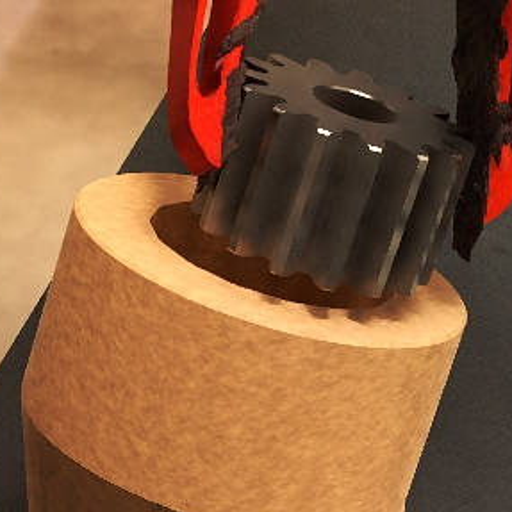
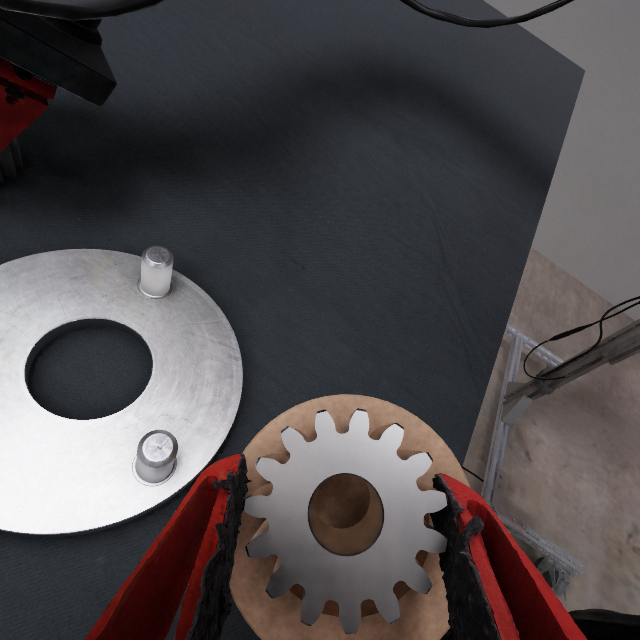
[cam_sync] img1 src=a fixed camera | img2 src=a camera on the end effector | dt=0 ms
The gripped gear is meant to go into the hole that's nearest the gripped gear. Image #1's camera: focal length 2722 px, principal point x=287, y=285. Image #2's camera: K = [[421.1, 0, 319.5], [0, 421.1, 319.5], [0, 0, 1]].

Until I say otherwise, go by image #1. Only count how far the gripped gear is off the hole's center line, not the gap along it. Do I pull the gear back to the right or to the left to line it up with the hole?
left
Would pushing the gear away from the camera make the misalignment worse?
No
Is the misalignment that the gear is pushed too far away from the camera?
No
